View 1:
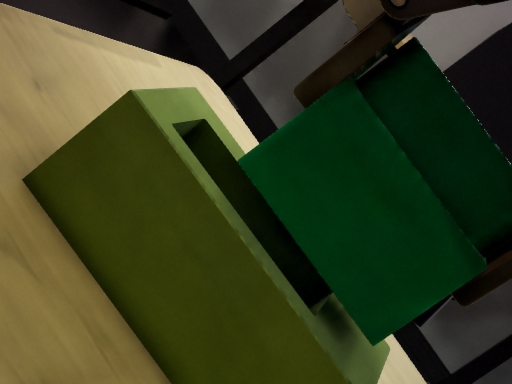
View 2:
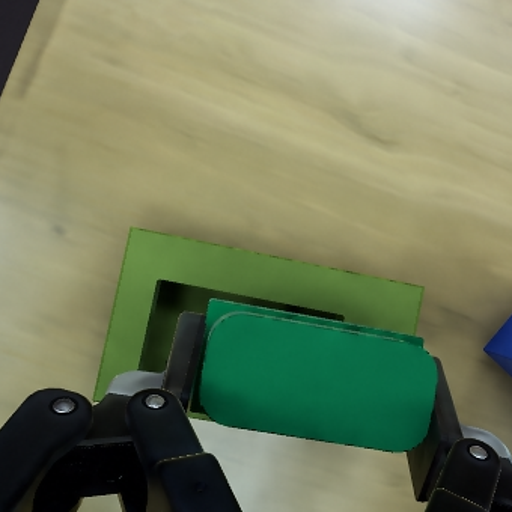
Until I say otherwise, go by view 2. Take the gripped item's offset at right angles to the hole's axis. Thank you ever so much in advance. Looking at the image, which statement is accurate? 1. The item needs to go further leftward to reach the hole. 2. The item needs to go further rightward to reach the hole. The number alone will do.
1

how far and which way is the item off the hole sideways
16.9 mm right

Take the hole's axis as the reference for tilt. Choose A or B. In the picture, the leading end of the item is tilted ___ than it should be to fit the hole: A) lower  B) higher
A

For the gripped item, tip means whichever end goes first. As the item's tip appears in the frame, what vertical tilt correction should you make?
Tip tilted up

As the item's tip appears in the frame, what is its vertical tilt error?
Tip tilted down

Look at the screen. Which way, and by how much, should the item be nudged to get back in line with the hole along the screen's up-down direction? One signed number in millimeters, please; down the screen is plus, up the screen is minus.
-4.1 mm

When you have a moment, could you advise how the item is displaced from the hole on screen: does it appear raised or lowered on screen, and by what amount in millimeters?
Lowered, 4.1 mm
